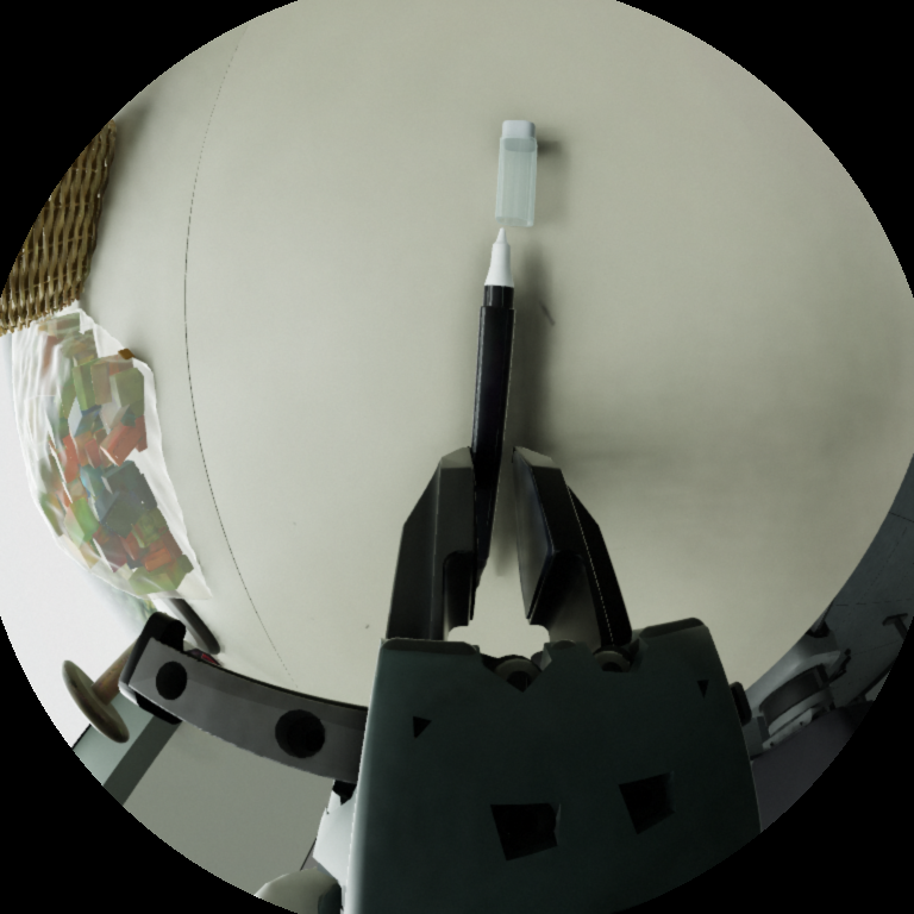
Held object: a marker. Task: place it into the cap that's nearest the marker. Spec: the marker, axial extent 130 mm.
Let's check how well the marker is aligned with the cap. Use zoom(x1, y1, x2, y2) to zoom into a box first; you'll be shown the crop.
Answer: zoom(430, 190, 560, 320)
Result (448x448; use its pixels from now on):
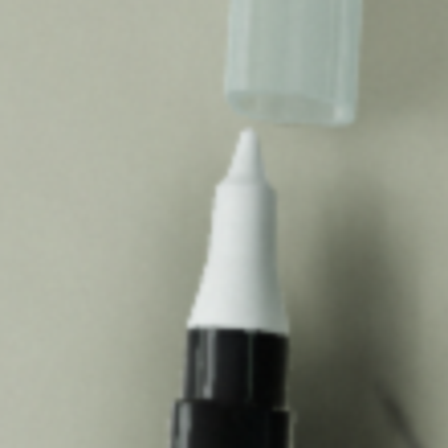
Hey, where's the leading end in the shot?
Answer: [249, 128]
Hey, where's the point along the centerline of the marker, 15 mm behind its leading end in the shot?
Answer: [240, 304]
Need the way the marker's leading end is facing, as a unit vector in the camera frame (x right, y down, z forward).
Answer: [0.05, -0.91, -0.42]
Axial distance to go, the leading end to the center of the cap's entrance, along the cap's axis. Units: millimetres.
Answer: 3 mm
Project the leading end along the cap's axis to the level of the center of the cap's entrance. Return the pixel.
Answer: [251, 98]
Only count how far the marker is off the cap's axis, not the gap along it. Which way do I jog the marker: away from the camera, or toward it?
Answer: away
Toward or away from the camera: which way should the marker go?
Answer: Away from the camera
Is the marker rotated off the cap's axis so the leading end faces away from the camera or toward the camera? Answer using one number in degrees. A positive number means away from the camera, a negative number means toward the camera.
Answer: 1
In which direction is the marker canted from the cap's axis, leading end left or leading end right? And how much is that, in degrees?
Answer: 1 deg left
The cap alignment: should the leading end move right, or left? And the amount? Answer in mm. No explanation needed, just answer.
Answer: 3 mm right
